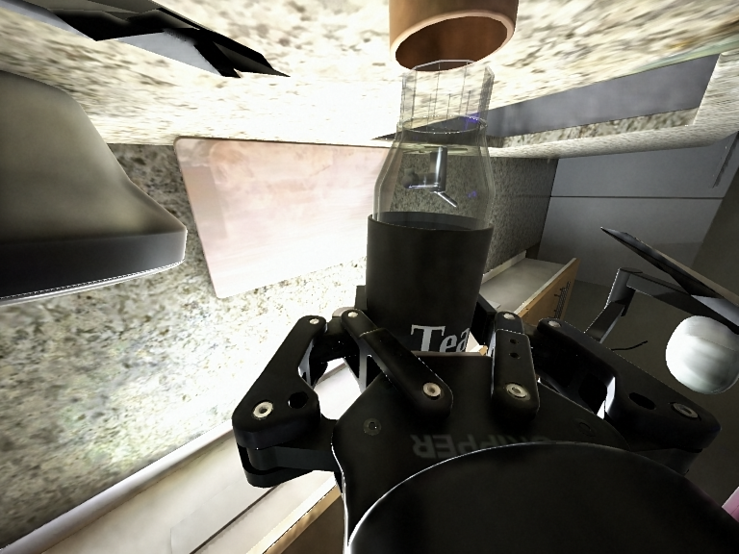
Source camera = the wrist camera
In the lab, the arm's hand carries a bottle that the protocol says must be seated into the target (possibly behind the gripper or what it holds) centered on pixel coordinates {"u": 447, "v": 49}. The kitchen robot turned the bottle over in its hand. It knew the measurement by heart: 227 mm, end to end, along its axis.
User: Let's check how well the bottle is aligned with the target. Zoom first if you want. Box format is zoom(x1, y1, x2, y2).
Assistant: zoom(220, 0, 630, 410)
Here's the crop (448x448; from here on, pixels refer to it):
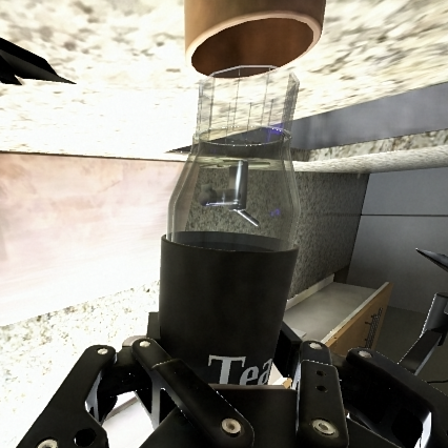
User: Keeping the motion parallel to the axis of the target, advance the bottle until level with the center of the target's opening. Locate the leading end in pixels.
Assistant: [247, 69]
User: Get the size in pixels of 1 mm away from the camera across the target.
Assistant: 1.3
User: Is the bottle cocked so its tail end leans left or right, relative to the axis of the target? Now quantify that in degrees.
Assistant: left, 5.1 degrees
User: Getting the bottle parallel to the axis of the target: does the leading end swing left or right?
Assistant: left
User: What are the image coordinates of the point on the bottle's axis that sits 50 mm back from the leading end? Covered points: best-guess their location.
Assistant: [230, 212]
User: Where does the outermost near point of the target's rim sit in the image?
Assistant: [250, 20]
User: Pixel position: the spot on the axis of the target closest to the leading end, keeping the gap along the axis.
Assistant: [247, 74]
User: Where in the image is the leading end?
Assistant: [246, 87]
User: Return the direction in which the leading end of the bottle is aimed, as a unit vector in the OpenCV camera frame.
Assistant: [0.04, -0.93, -0.38]
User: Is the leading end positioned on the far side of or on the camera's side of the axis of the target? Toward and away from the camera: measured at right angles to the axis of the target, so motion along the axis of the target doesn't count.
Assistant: far side
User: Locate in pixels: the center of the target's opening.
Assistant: [248, 54]
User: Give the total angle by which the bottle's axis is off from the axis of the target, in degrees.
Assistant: 5.3 degrees
